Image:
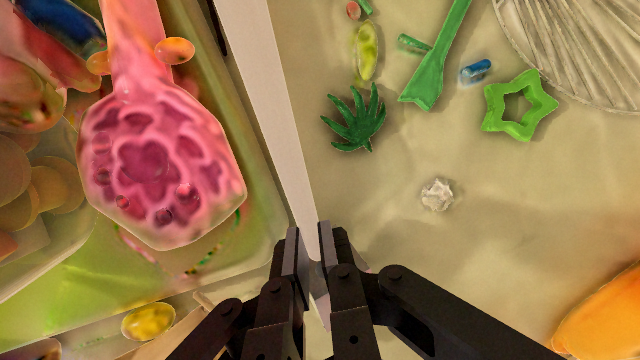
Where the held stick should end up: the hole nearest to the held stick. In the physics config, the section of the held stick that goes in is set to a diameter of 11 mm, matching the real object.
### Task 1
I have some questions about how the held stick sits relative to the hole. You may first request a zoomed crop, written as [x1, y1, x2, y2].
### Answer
[250, 190, 380, 320]
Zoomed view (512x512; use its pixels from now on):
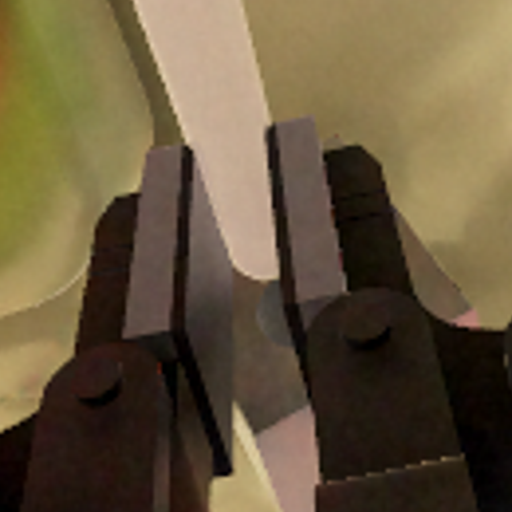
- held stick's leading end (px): (272, 269)
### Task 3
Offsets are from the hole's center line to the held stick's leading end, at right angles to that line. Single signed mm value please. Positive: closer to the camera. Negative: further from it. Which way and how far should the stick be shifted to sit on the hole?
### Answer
-1.9
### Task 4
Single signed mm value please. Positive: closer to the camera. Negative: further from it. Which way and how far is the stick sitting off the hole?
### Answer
1.9
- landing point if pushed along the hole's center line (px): (289, 323)
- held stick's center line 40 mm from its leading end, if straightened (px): (207, 69)
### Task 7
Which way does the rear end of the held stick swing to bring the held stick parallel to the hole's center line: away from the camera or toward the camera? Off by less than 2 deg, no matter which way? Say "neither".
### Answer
toward
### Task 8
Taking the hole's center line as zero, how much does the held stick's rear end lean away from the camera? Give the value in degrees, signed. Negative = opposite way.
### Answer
12
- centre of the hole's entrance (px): (301, 307)
